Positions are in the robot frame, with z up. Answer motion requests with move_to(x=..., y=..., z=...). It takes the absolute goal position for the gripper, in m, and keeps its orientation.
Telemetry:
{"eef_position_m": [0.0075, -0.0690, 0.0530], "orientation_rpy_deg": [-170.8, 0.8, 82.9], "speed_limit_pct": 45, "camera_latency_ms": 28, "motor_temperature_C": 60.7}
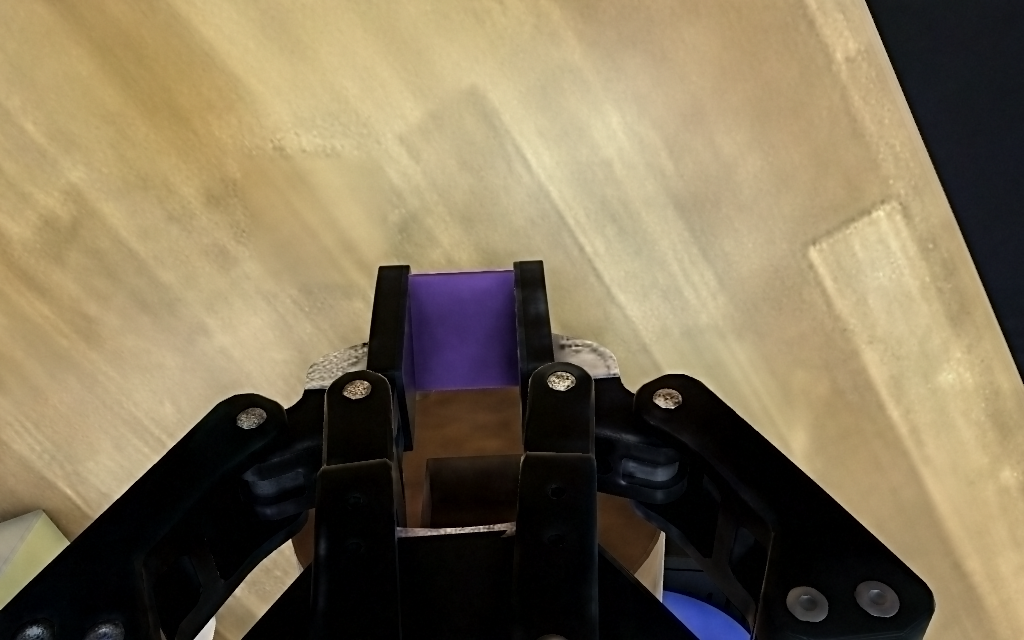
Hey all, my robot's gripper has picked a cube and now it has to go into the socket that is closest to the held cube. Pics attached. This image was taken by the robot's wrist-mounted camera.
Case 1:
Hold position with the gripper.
move_to(x=0.0075, y=-0.0690, z=0.0530)
